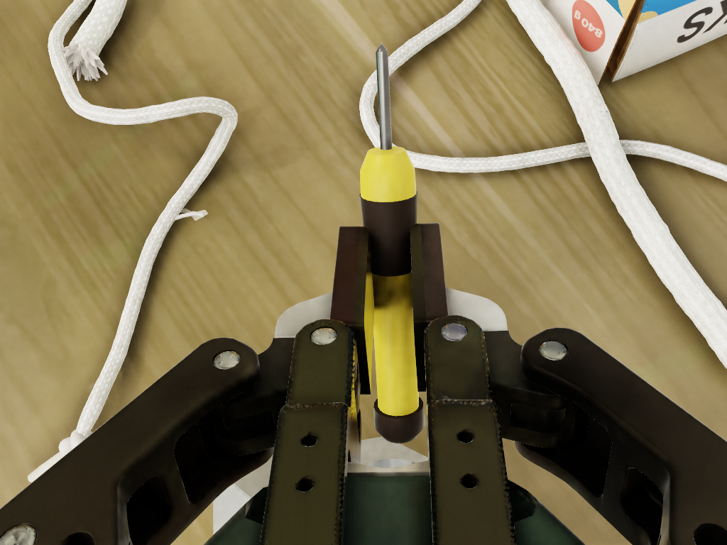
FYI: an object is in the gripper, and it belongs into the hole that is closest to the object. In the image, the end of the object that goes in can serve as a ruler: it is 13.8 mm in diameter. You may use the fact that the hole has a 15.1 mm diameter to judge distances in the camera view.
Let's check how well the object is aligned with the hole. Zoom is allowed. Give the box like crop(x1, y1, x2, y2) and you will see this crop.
crop(220, 220, 520, 520)
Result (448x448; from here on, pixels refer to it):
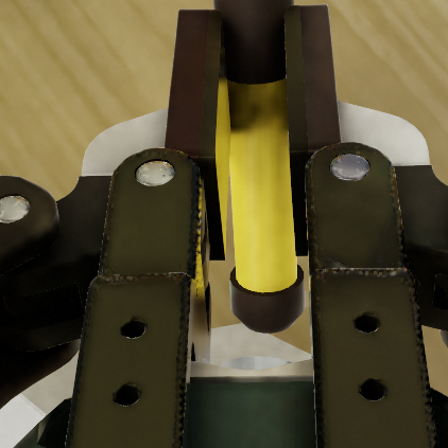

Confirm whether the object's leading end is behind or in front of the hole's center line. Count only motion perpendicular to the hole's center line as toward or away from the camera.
behind

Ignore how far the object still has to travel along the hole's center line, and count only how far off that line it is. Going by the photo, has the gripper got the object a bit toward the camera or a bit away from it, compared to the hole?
A bit away from the camera, 2 mm.

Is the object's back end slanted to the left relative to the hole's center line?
yes

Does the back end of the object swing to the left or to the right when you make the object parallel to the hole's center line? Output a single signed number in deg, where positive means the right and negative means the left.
+3

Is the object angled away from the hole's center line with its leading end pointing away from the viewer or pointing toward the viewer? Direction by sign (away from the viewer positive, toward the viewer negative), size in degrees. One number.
+17
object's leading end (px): (268, 317)
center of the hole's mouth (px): (259, 370)
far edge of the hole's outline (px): (259, 356)
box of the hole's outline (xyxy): [218, 356, 300, 385]
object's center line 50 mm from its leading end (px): (256, 68)
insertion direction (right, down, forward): [-0.01, 0.99, 0.10]
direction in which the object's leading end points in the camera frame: [0.06, 0.92, 0.38]
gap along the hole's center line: 9 mm
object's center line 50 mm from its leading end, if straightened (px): (273, 48)
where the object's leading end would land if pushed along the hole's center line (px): (268, 366)
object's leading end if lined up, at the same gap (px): (260, 320)
